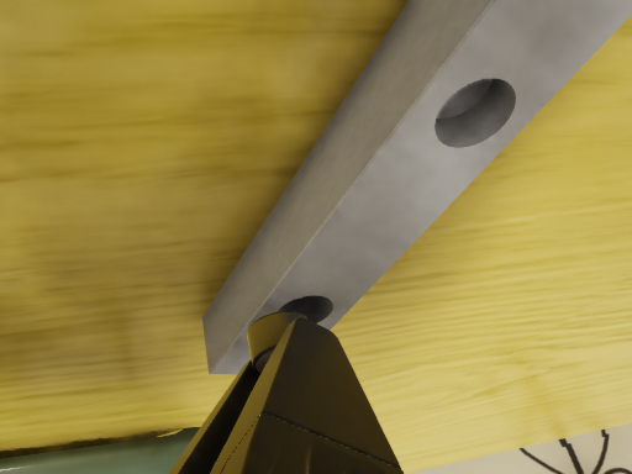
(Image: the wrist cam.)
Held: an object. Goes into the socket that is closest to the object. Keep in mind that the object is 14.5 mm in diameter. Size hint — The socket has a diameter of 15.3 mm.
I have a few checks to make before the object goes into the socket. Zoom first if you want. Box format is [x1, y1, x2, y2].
[190, 170, 390, 370]
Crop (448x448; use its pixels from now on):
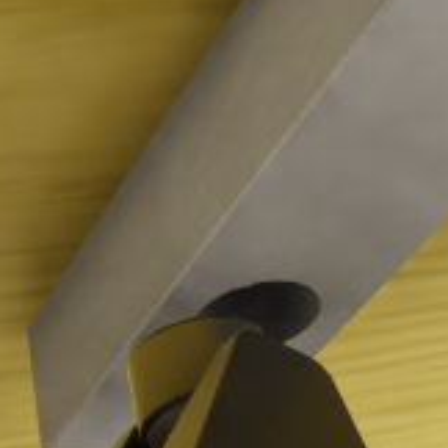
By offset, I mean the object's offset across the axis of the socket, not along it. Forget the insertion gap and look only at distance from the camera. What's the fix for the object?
Move it away from the camera.
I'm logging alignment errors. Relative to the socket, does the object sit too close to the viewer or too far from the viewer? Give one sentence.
It sits too close to the viewer.
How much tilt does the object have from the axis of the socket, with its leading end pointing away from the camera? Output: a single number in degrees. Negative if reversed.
0
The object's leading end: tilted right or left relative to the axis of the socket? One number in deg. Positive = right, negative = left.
-1
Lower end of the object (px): (195, 350)
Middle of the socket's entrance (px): (256, 318)
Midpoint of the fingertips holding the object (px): (224, 385)
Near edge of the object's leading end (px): (185, 316)
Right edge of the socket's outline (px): (320, 302)
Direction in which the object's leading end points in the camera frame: [-0.24, -0.76, 0.61]
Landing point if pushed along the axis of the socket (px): (181, 286)
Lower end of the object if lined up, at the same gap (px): (272, 379)
